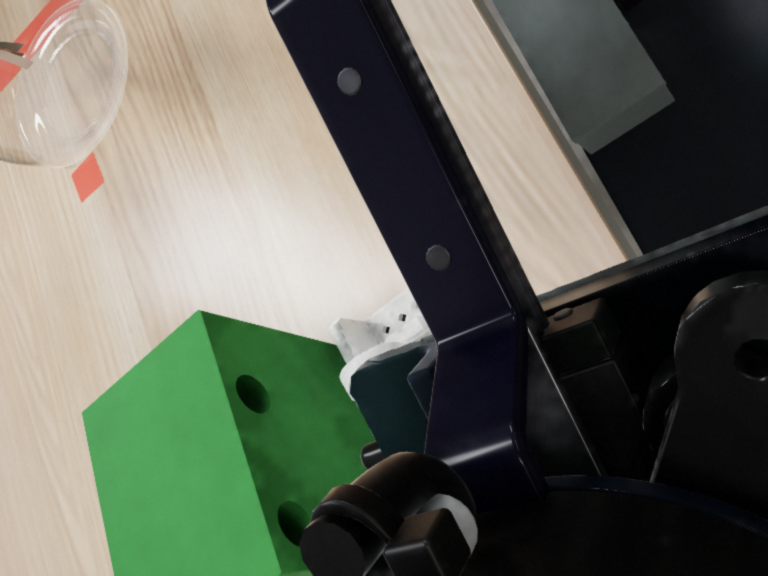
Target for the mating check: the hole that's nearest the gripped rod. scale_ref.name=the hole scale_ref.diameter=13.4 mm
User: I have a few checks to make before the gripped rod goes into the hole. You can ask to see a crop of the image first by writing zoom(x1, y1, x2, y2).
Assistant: zoom(220, 400, 380, 560)
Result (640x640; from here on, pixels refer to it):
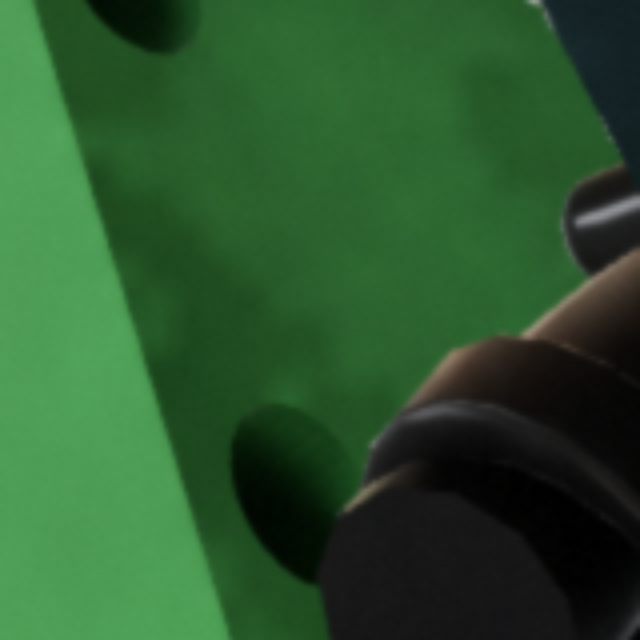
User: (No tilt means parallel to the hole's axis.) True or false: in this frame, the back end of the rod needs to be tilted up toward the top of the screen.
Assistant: True
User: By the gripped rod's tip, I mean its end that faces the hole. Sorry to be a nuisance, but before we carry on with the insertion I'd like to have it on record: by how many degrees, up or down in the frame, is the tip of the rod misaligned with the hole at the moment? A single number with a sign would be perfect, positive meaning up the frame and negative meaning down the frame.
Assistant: +13.2°
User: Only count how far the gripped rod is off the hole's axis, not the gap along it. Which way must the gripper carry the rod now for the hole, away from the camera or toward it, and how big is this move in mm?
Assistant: Toward the camera, 2.9 mm.
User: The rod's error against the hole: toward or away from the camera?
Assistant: Away
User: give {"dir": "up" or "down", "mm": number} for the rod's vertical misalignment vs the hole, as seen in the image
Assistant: {"dir": "up", "mm": 3.9}
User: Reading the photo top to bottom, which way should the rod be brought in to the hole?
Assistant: Toward the bottom
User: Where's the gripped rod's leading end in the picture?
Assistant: (578, 239)
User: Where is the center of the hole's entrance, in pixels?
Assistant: (304, 494)
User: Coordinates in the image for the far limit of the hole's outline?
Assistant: (353, 460)
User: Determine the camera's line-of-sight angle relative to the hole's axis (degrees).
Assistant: 52.7°
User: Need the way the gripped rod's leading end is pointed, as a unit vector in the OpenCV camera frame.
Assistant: [-0.83, 0.37, 0.43]
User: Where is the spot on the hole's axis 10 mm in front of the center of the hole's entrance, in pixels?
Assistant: (406, 426)
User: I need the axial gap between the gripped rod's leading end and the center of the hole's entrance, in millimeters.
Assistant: 27.1 mm
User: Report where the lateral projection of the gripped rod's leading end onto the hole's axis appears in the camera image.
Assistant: (591, 303)
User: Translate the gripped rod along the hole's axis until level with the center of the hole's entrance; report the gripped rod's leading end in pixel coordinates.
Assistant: (296, 430)
